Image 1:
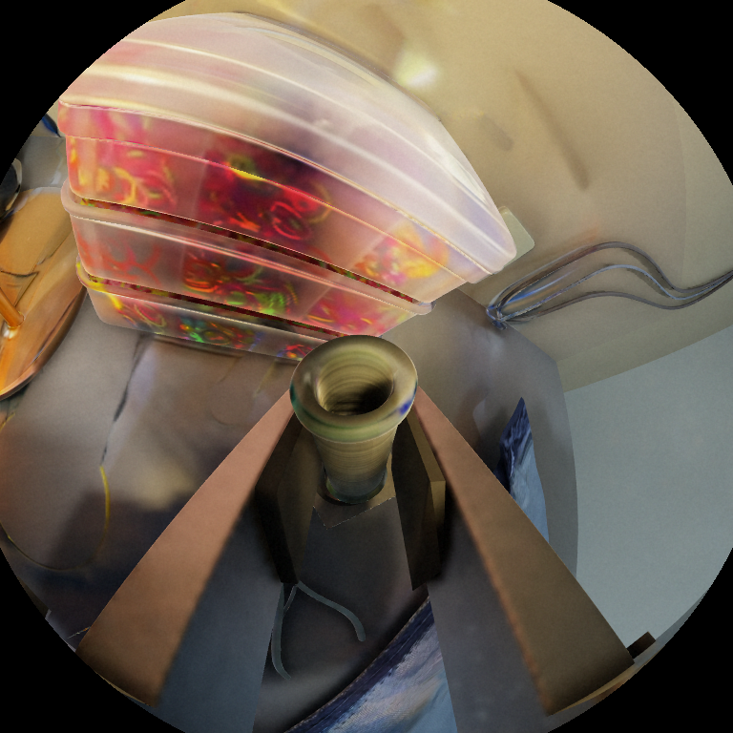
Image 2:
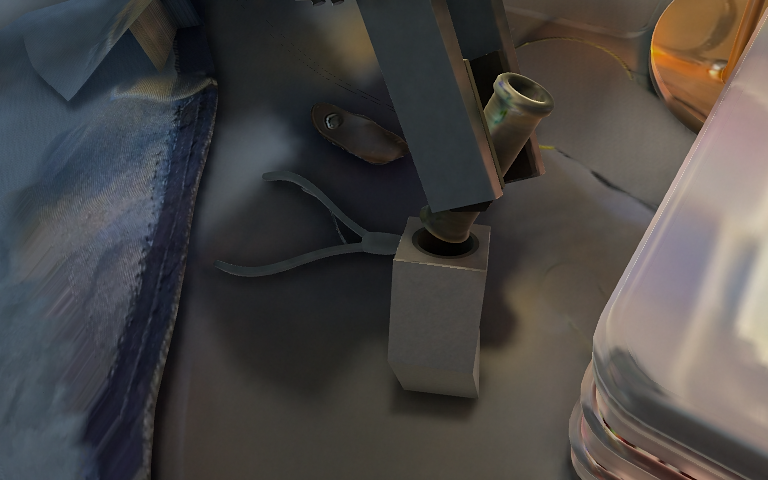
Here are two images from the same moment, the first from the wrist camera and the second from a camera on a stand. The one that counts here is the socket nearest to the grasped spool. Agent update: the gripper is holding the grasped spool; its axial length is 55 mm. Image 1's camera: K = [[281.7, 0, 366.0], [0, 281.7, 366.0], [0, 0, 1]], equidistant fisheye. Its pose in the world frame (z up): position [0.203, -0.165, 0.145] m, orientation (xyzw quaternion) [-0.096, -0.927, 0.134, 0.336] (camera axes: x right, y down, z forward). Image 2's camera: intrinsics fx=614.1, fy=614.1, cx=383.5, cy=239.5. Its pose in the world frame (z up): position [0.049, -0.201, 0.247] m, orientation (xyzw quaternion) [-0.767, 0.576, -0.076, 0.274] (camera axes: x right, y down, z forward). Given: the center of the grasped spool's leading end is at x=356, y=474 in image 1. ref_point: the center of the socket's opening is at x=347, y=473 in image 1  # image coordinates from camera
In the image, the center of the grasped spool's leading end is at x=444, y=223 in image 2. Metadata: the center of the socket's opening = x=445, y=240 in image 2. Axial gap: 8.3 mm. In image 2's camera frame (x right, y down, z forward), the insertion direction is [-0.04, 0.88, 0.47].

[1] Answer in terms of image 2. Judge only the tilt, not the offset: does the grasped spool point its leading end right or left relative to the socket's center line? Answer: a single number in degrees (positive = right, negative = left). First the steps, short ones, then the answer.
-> Leading end at x=444, y=223
50 mm back along its center line: x=515, y=98
If it were straight, that would be at x=459, y=77
The difference has a component of 57.8 px right
At about 3.33 px/mm, that's 57.8 / 3.33 = 17.4 mm
Its back end leans asin(17.4 / 50) = 20° that way, so its leading end points left
=> -20

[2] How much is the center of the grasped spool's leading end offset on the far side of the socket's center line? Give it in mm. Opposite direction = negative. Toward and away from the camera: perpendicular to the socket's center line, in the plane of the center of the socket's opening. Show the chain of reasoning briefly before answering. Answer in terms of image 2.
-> Leading end at x=444, y=223, socket at x=445, y=240
Gap along the axis ≈ 8.3 mm
Pushed straight in, it lands at x=442, y=244
Its miss has a component of 3.6 px closer to the camera
Scale that way ≈ 1.32 px/mm
Offset = 3.6 / 1.32 = 2.7 mm
=> -2.7

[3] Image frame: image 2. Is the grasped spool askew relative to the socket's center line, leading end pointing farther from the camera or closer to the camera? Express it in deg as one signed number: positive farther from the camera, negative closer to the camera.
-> 8
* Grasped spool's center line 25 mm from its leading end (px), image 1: x=352, y=451
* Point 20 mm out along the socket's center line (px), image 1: x=347, y=482
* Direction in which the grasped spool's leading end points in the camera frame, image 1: [0.00, 0.58, 0.82]
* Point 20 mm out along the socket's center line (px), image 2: x=450, y=189
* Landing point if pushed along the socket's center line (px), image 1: x=355, y=471
